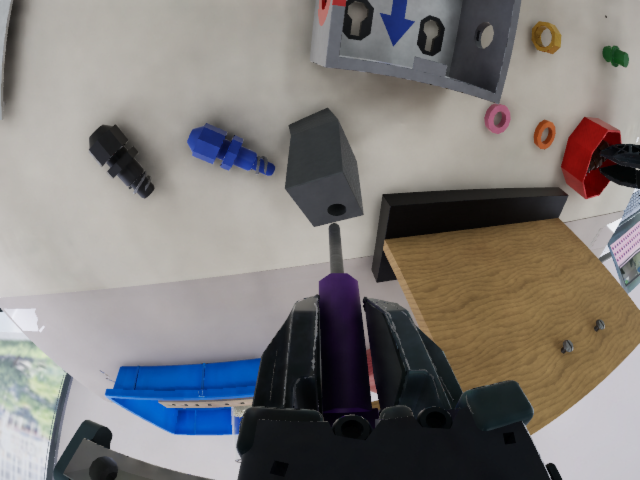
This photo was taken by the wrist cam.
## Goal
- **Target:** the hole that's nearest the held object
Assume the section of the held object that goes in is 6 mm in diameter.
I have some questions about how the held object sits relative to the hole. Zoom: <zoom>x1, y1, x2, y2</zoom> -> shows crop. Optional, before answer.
<zoom>270, 180, 390, 300</zoom>
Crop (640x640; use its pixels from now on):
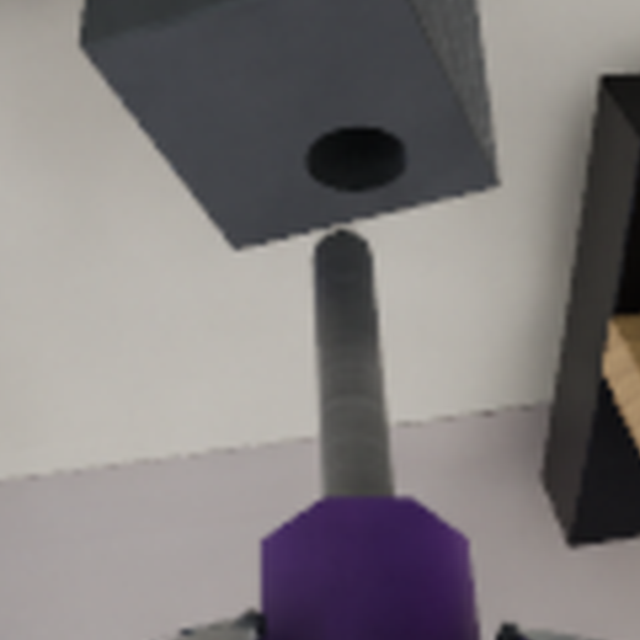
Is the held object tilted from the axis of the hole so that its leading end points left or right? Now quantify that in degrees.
Left, 1°
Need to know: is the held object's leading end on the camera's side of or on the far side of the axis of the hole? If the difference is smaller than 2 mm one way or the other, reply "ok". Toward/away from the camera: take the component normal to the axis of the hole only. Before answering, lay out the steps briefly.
Leading end at (341, 241), hole at (357, 159)
Gap along the axis ≈ 10.2 mm
Pushed straight in, it lands at (338, 160)
Its miss has a component of 0.1 px away from the camera
Scale that way ≈ 6.05 px/mm
Offset = 0.1 / 6.05 = 0.0 mm
Answer: ok
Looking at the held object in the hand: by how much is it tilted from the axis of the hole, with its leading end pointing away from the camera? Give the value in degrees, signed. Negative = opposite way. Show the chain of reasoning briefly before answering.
If it were straight, the held object would be seen about 54° from end-on
It's seen about 37° from end-on
Its rear end leans 54 - 37 = 17° towards the camera, so its leading end points away from the camera
Answer: 17
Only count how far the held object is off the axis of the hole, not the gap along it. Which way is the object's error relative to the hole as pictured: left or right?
Left
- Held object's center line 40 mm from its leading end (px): (361, 545)
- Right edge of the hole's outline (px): (409, 157)
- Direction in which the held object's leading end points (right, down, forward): [0.00, -0.64, 0.77]
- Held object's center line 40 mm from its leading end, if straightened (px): (353, 622)
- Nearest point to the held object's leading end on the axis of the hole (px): (360, 240)
